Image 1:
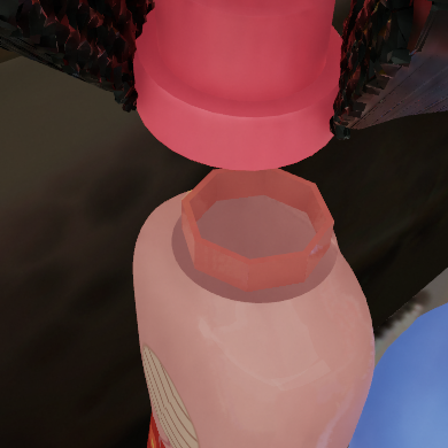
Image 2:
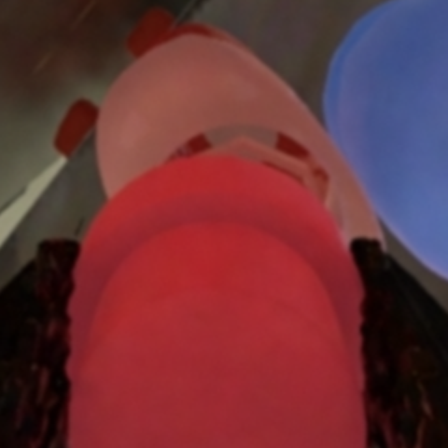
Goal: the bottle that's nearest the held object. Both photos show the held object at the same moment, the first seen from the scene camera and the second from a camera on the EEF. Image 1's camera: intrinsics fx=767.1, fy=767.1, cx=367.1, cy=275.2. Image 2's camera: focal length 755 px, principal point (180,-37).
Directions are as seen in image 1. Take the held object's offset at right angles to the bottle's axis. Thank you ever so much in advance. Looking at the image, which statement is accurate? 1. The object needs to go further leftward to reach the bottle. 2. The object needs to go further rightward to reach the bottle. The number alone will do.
2

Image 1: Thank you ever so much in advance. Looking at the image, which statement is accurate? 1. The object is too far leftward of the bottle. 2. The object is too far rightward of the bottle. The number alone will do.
1

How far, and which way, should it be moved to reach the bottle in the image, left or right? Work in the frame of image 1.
4.5 mm right

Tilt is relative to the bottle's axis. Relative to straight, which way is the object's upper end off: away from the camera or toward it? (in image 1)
Its upper end is off toward the camera.
